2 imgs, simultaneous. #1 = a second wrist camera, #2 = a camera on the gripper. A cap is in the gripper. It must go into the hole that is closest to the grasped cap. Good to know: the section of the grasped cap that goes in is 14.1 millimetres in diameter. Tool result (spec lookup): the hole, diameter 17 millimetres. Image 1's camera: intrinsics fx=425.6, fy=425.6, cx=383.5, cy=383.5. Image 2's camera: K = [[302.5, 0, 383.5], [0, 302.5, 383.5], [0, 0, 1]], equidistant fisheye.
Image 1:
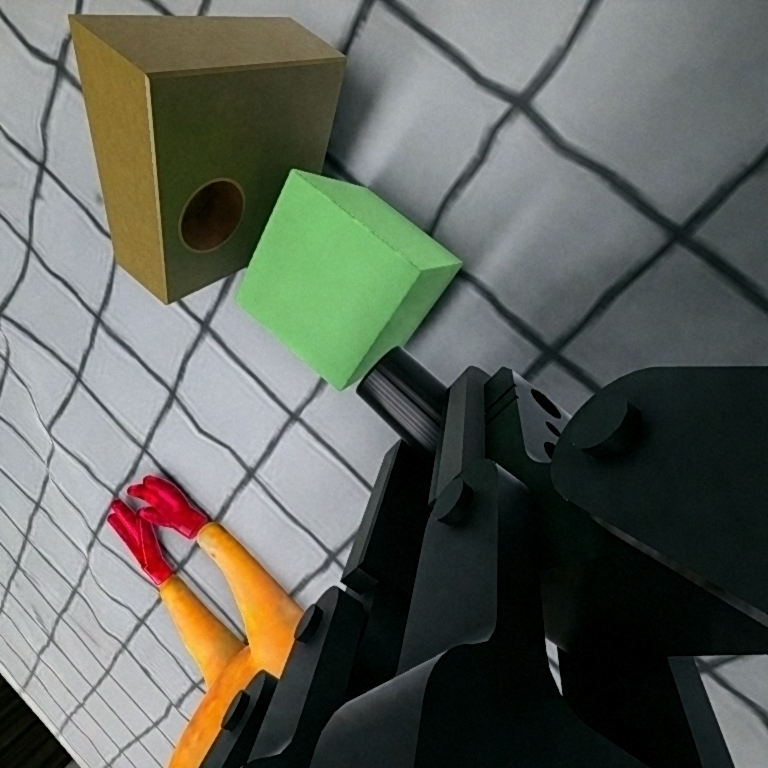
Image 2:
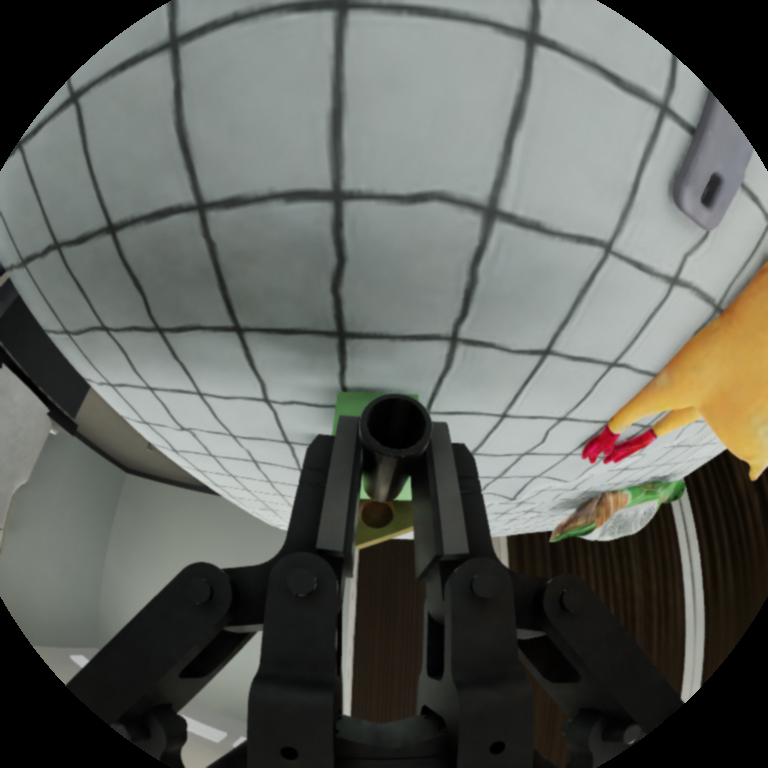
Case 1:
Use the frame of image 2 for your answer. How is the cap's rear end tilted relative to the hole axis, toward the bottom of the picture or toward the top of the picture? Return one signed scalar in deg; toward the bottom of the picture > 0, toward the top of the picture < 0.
0
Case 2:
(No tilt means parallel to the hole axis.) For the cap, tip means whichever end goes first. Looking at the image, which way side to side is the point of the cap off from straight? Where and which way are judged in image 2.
Left
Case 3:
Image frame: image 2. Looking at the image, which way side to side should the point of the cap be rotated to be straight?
Right
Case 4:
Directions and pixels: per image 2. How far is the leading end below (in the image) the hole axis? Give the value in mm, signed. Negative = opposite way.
0.5
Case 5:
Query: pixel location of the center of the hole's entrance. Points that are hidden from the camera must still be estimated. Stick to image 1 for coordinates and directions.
(213, 217)
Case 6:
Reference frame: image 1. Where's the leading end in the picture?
(376, 368)
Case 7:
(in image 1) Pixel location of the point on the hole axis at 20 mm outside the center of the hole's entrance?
(279, 270)
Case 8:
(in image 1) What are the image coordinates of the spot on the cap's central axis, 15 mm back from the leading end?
(429, 416)
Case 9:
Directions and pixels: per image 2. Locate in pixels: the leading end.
(382, 483)
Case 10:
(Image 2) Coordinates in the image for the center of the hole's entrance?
(376, 512)
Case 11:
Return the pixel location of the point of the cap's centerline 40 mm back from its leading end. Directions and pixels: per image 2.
(394, 429)
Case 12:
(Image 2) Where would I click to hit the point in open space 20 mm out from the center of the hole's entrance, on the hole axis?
(375, 502)
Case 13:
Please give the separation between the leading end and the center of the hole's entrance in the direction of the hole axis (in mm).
49.9 mm
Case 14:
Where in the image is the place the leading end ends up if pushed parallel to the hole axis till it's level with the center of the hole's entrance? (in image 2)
(383, 513)
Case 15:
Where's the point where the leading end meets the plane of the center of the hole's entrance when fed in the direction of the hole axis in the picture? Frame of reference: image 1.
(207, 230)
